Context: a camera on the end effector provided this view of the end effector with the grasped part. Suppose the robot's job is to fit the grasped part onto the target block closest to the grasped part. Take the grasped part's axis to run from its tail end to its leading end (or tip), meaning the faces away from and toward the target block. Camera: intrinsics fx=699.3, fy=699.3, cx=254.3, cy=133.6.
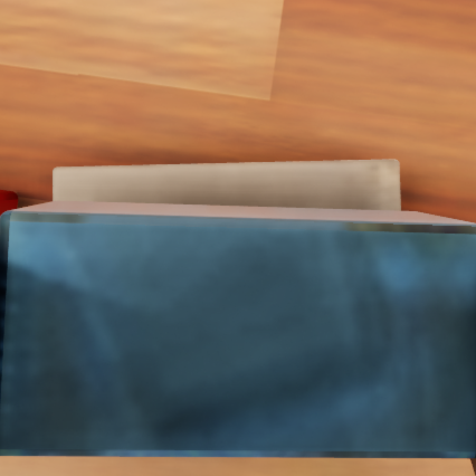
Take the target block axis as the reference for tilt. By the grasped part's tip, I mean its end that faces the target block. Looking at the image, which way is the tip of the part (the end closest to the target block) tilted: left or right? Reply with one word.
left

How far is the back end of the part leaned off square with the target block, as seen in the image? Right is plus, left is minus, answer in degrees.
4°

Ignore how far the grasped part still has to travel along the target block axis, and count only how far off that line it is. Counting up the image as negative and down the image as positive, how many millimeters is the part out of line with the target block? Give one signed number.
+6.7 mm

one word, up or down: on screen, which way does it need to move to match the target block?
up

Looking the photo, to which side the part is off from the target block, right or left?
Right

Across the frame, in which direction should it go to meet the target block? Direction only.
left

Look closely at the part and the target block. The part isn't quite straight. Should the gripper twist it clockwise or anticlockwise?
anticlockwise

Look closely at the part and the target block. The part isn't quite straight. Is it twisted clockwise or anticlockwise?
clockwise

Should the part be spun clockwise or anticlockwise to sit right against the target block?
anticlockwise
